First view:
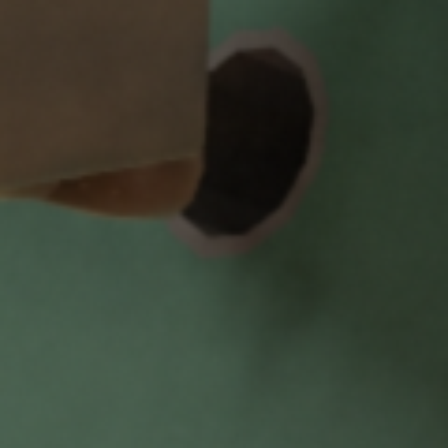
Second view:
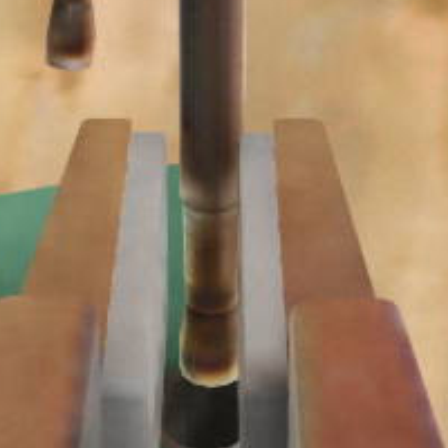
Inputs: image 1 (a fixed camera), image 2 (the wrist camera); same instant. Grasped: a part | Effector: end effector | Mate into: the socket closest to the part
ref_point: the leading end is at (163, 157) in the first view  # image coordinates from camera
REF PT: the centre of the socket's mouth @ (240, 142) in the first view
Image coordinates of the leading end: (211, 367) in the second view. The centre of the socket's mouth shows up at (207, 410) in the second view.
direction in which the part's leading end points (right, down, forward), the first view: [0.76, 0.08, 0.65]
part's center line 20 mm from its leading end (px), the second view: (212, 185)
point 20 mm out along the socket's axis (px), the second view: (203, 267)
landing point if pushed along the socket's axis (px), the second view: (212, 393)
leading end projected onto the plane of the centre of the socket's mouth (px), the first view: (221, 180)
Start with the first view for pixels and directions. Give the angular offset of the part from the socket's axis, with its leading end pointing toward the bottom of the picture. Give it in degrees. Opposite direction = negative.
-13
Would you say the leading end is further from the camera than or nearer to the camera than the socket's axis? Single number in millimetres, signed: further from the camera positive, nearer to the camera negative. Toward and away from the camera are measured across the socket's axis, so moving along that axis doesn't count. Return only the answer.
0.3
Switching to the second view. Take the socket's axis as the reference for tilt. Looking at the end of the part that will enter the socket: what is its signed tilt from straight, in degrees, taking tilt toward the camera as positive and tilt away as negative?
13°
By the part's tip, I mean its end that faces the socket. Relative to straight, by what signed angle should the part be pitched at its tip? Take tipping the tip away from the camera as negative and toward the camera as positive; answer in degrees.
-13°
